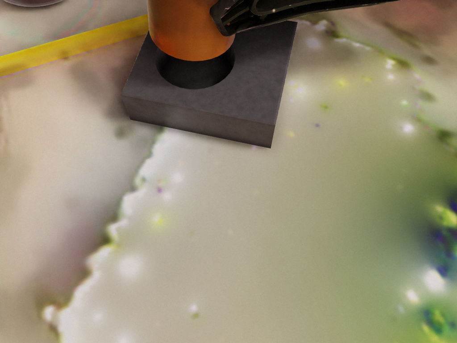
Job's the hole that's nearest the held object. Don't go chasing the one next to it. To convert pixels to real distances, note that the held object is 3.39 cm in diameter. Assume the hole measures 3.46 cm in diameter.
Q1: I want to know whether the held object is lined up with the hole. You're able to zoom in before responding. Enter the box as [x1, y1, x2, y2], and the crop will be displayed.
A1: [110, 0, 250, 140]
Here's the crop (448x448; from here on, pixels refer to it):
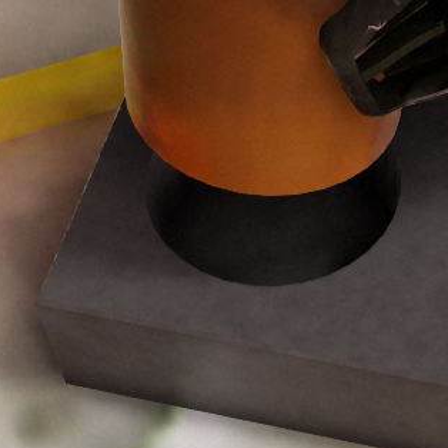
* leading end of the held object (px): (264, 92)
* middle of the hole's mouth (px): (272, 181)
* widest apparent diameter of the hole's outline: 256 px
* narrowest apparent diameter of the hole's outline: 198 px
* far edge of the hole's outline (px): (263, 86)
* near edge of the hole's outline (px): (283, 285)
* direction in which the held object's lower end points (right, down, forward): [-0.11, 0.48, 0.87]
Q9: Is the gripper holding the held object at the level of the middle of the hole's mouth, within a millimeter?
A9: no
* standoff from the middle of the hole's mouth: 16.5 mm
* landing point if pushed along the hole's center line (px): (274, 185)
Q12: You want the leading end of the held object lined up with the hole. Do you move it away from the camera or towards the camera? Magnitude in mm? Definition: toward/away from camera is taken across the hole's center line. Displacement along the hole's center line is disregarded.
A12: 0.6 mm away
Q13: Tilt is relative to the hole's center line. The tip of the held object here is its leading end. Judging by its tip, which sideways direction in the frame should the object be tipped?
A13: Right
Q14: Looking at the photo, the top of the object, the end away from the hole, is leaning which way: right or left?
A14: right
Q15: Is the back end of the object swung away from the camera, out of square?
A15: Yes
